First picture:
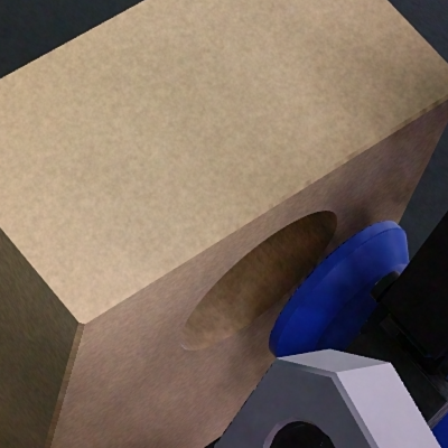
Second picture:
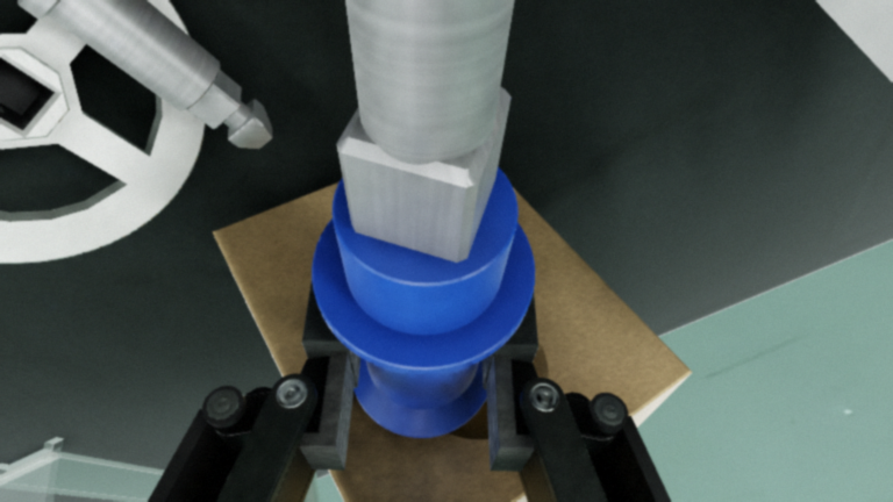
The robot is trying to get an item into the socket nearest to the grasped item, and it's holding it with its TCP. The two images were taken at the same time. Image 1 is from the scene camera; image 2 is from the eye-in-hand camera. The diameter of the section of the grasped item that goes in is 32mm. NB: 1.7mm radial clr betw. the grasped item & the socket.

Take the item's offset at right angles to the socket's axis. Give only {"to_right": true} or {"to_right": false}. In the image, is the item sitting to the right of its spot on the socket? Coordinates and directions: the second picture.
{"to_right": false}

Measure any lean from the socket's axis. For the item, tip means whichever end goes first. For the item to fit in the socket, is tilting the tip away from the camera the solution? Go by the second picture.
No

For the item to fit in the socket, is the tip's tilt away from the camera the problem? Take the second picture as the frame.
Yes

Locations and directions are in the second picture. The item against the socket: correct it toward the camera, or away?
away

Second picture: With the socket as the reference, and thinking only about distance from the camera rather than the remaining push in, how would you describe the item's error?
Closer to the camera than the target

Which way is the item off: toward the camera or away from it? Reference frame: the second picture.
Toward the camera, 4.9 mm.
